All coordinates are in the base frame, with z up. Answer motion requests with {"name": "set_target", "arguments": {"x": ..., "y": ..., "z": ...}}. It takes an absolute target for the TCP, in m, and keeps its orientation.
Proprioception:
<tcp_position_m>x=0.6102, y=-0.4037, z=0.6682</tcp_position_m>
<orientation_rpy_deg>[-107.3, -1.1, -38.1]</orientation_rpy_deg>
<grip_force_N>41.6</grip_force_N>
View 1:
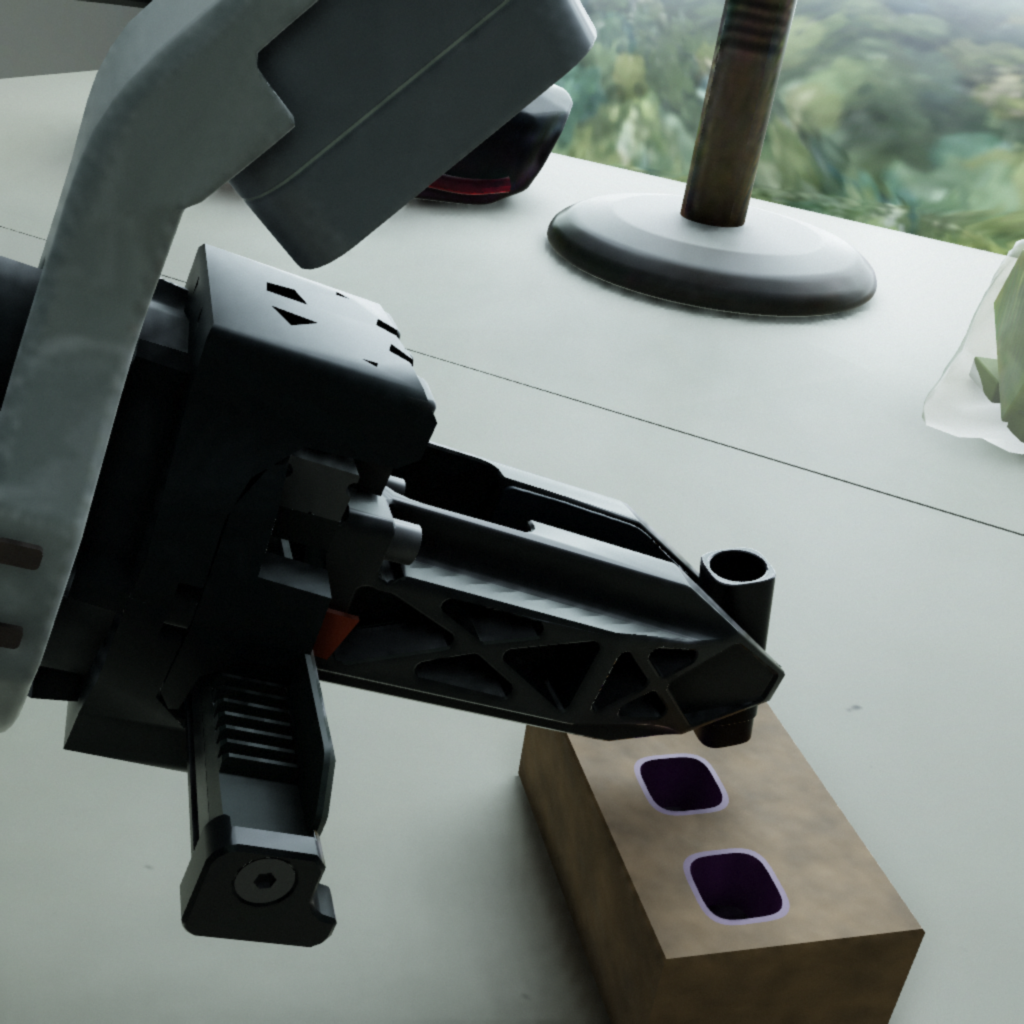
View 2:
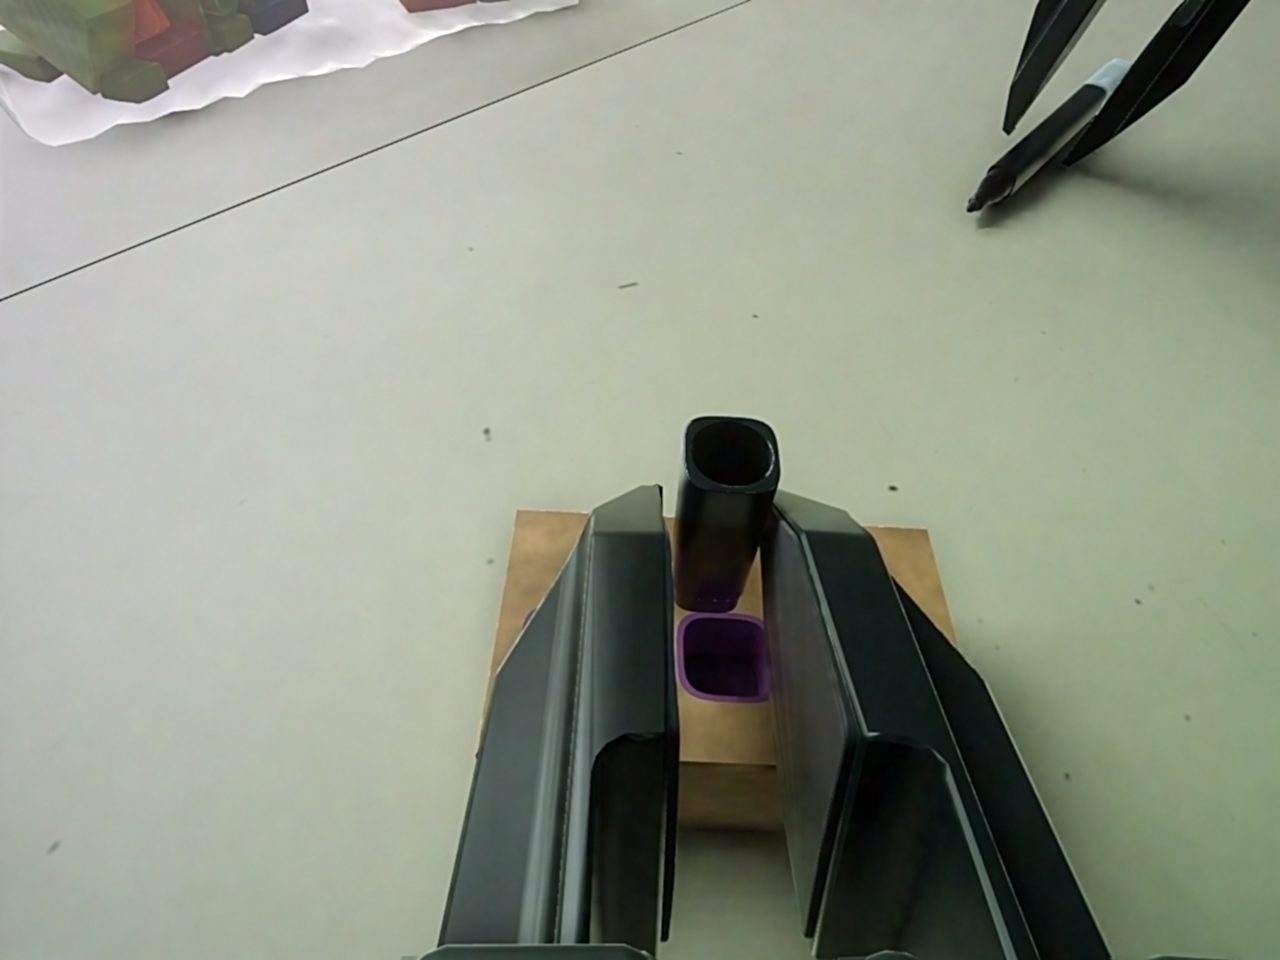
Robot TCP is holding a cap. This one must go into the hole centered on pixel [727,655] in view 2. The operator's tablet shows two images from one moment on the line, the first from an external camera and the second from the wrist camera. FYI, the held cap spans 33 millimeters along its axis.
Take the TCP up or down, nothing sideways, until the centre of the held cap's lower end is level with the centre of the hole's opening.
{"name": "set_target", "arguments": {"x": 0.6102, "y": -0.4037, "z": 0.6605}}

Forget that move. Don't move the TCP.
{"name": "set_target", "arguments": {"x": 0.6102, "y": -0.4037, "z": 0.6682}}

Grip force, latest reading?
41.6 N
